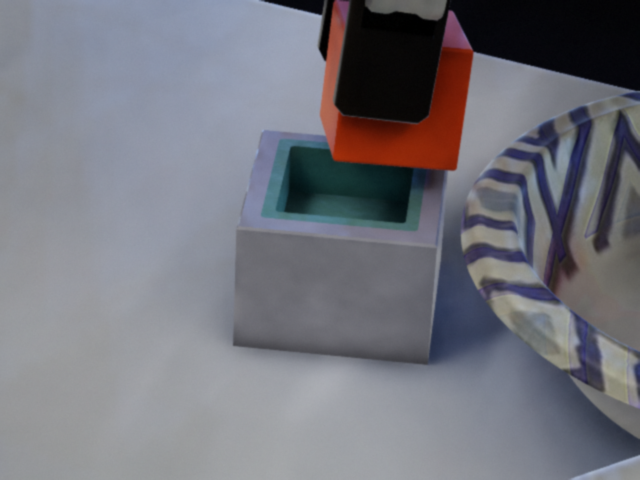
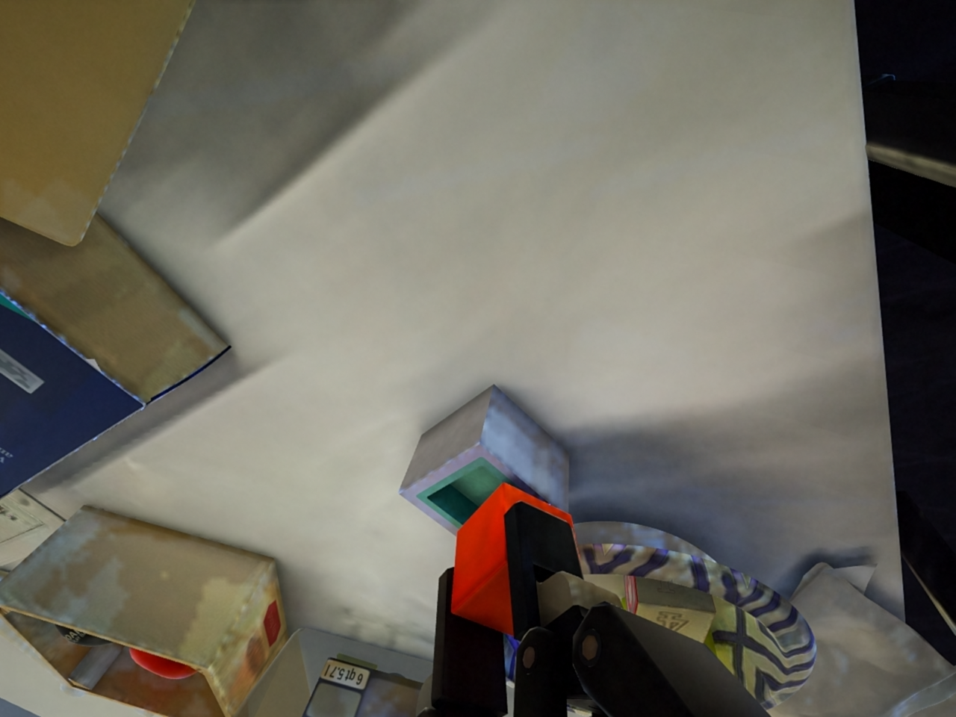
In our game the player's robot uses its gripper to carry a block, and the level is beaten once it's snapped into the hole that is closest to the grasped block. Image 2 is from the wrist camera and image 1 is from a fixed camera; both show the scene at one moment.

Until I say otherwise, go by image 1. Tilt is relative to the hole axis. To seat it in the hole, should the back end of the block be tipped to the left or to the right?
left
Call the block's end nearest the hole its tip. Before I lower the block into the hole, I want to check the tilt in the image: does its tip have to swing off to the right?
Yes
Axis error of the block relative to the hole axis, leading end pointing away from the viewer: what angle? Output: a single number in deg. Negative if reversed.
-9.6
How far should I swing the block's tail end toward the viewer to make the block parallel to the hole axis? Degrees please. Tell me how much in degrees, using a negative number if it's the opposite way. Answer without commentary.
9.6
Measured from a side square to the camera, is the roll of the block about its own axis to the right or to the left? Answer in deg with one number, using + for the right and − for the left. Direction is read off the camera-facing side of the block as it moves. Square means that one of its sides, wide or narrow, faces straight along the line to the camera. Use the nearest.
10.6
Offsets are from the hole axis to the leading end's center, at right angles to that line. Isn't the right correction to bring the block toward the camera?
Yes
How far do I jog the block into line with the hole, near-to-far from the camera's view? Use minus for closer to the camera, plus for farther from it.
-9 mm
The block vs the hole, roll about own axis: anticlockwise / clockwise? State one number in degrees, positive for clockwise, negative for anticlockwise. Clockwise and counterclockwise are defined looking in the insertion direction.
-11.6
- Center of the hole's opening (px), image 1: (346, 183)
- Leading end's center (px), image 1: (386, 144)
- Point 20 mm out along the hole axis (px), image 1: (350, 109)
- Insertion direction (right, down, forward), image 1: [-0.04, 0.85, 0.53]
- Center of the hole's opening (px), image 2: (481, 504)
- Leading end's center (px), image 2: (513, 522)
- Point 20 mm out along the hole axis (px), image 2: (471, 553)
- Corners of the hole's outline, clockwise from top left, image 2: (425, 497), (481, 464), (539, 512), (481, 539)
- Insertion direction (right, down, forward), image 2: [0.18, -0.55, 0.82]
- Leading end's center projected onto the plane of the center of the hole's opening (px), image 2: (515, 508)
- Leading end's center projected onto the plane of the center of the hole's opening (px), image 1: (384, 166)
